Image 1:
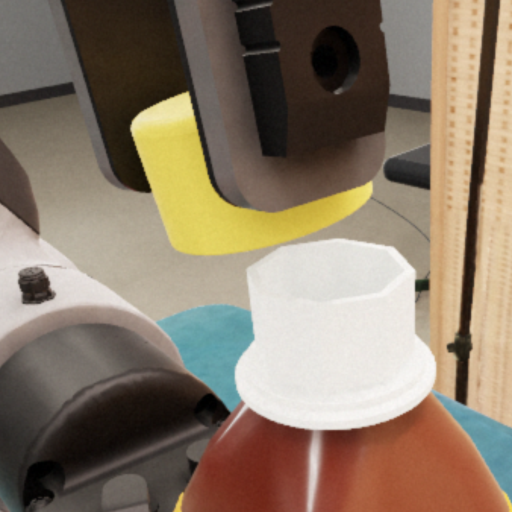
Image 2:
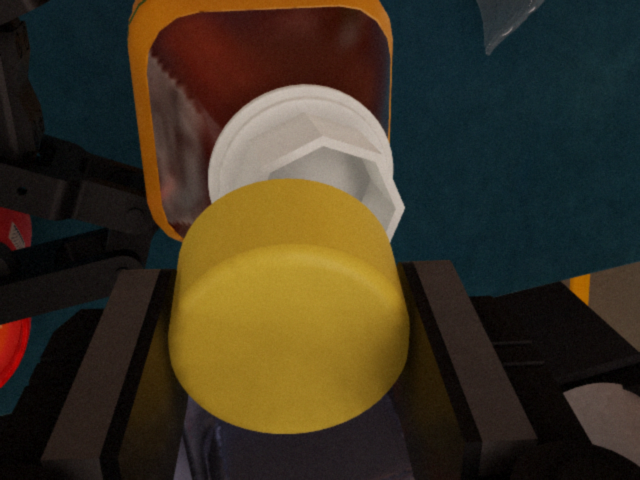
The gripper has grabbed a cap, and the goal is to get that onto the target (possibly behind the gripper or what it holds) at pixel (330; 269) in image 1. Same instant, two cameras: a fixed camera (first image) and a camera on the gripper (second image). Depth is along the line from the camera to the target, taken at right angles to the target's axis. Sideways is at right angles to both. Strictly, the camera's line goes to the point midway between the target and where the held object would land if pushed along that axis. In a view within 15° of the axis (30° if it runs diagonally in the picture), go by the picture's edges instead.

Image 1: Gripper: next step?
Swing the cap's rear end 11.0 deg to the right and 2.7 deg toward the viewer, pivoting on its leading end. Move the cap 8.1 mm to the right and 3.6 mm toward the viewer. Then push it straight on.

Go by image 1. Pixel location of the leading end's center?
(271, 213)

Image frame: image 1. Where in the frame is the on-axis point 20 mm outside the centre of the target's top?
(322, 131)

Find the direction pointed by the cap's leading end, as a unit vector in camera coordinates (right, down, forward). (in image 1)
[0.22, 0.82, 0.53]

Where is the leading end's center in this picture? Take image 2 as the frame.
(286, 272)

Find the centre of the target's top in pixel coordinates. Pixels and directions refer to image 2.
(325, 216)

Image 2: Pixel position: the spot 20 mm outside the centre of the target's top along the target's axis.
(359, 276)

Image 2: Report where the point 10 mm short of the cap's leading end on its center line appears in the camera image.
(289, 316)

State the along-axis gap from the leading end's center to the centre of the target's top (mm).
7.9

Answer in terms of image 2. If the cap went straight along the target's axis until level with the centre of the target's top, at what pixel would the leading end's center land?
(277, 249)

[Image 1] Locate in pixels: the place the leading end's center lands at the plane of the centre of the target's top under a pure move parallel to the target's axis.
(276, 263)

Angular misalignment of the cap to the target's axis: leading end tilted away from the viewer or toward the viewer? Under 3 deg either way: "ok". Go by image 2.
Toward
